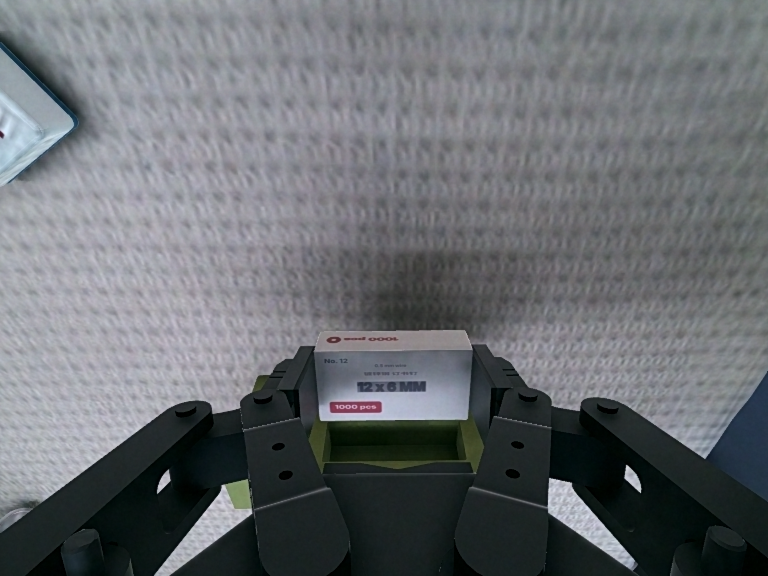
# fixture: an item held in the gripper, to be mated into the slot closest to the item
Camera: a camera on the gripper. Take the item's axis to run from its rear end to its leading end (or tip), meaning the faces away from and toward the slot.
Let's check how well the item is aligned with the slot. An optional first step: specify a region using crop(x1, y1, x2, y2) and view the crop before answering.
crop(280, 250, 550, 520)
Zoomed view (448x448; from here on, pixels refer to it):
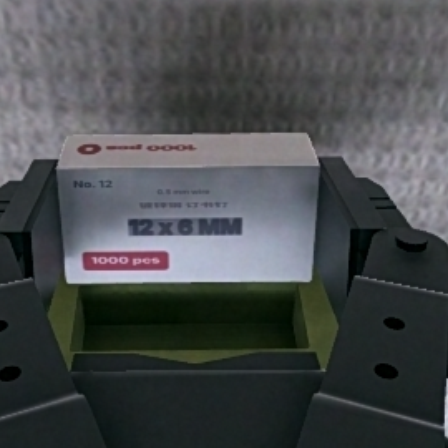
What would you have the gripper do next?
Tilt the item's rear end 12° towards the camera, pivoting on its leading end. Shift the item 5.3 mm away from the camera. Then push it straight in.
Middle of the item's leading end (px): x=188, y=261
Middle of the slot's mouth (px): x=188, y=315
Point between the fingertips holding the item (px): x=187, y=202
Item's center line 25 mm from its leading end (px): x=187, y=169
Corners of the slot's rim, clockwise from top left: x=78, y=285, x=297, y=282, x=310, y=348, x=69, y=351
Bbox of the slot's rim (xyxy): [69, 282, 310, 351]
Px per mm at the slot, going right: 3.8
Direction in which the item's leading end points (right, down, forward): [0.01, 0.93, 0.37]
